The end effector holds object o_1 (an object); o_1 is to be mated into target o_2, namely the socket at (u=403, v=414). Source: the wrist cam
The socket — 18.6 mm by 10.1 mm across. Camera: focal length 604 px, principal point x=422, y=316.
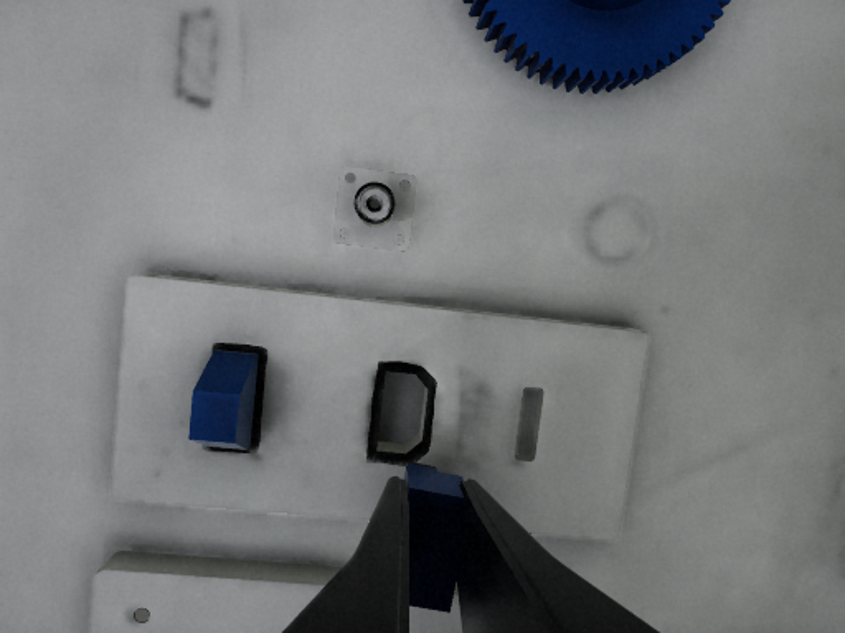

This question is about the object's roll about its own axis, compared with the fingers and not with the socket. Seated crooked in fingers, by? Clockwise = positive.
+8°
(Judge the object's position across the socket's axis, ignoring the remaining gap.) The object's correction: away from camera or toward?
Toward the camera.
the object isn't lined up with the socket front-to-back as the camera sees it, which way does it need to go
forward, toward the camera
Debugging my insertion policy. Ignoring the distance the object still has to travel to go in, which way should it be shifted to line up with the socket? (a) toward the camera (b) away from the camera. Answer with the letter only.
a
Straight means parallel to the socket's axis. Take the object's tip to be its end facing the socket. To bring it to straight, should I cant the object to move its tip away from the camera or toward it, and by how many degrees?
Tip toward the camera, 4°
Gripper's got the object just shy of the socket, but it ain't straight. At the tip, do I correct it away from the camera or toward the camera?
Toward
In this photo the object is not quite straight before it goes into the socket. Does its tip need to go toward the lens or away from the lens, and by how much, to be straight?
Toward the lens, 4°
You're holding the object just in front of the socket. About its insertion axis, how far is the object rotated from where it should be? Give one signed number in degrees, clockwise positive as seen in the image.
+5°
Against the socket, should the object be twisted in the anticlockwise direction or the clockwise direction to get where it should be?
anticlockwise
